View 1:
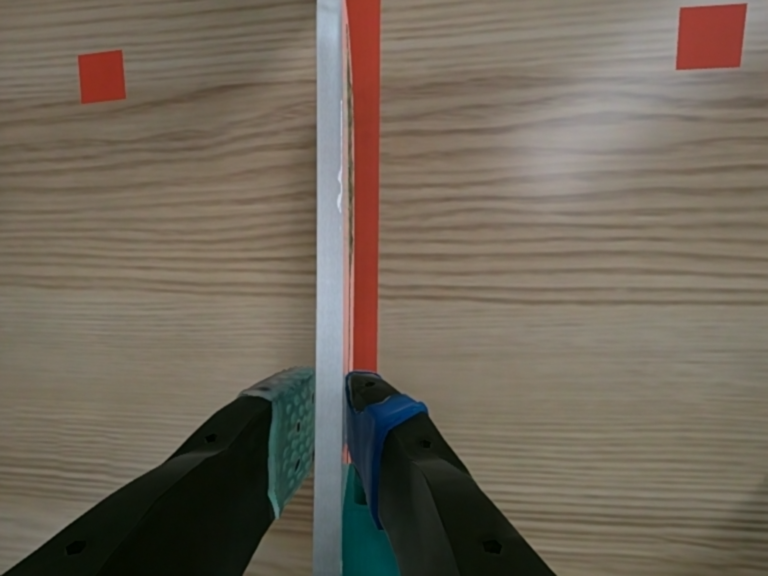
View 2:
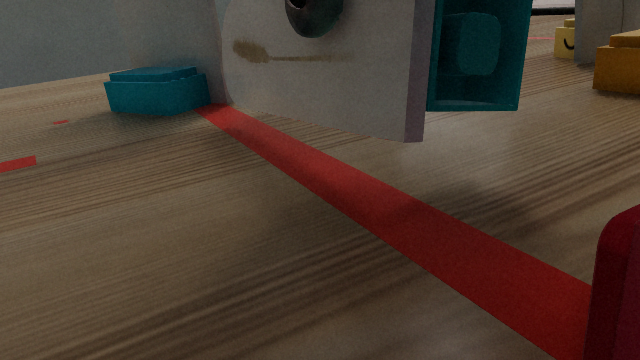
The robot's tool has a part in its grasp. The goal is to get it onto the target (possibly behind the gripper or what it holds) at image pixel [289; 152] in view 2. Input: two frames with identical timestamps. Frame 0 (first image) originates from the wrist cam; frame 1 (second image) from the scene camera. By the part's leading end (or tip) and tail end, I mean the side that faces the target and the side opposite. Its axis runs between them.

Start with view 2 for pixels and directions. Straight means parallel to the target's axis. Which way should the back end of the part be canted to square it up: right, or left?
It should be canted left.

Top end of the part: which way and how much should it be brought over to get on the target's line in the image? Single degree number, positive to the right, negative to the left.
-9°

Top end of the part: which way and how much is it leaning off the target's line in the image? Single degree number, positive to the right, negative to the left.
9°

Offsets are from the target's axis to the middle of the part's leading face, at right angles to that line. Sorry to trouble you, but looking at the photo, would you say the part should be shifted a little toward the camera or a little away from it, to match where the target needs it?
toward

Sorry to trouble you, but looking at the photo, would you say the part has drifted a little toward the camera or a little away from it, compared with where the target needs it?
away

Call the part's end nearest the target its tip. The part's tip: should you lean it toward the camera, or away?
away

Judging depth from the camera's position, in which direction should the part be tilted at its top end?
Toward the camera's position

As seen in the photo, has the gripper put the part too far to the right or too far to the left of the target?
It has put it too far to the right.
